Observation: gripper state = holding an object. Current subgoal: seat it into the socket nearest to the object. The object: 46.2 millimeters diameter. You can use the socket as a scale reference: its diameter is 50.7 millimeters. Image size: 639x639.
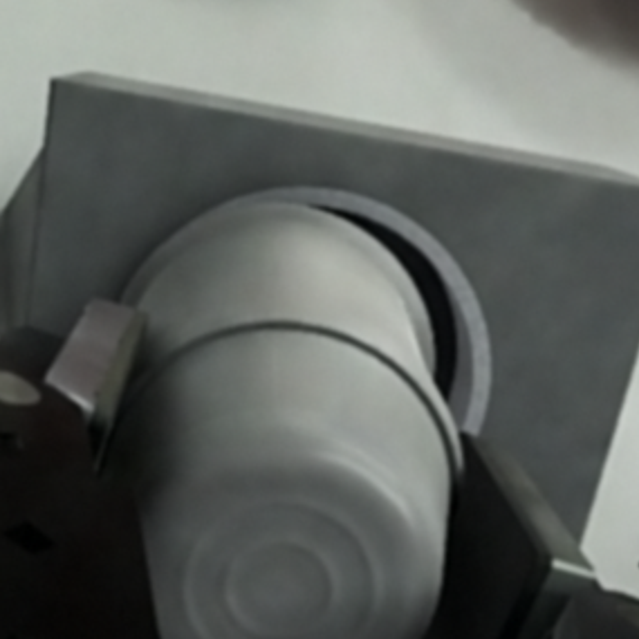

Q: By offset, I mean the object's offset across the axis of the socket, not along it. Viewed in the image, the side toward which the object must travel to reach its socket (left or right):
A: Right

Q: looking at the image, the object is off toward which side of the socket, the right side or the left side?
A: the left side

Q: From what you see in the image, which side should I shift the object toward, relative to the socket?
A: The right

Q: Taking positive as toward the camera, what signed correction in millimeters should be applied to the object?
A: -3.3 mm
